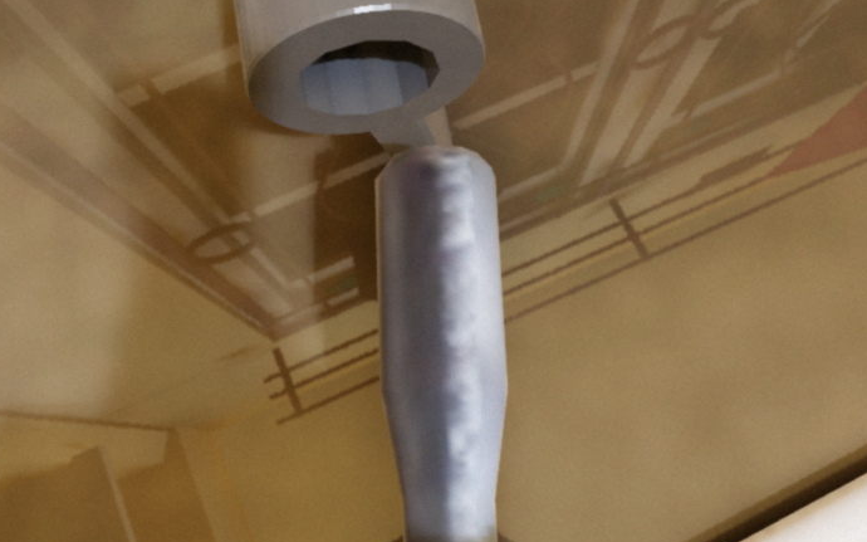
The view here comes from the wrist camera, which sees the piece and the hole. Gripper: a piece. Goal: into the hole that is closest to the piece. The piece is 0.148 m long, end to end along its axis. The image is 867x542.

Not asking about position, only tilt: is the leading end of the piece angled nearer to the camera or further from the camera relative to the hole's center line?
Nearer
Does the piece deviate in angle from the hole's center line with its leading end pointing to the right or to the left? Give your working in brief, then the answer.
Leading end at (434, 161)
30 mm back along its center line: (444, 375)
If it were straight, that would be at (476, 370)
The difference has a component of 31.6 px to the left
At about 7.56 px/mm, that's 31.6 / 7.56 = 4.2 mm
Its back end leans asin(4.2 / 30) = 8° that way, so its leading end points to the right
Answer: Right
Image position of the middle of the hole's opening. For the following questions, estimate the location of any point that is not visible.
(367, 80)
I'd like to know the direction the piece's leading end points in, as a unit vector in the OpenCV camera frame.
[-0.04, -0.98, 0.21]
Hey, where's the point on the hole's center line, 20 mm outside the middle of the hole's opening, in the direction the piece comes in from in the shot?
(391, 209)
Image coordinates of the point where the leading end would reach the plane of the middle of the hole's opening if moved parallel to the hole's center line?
(416, 73)
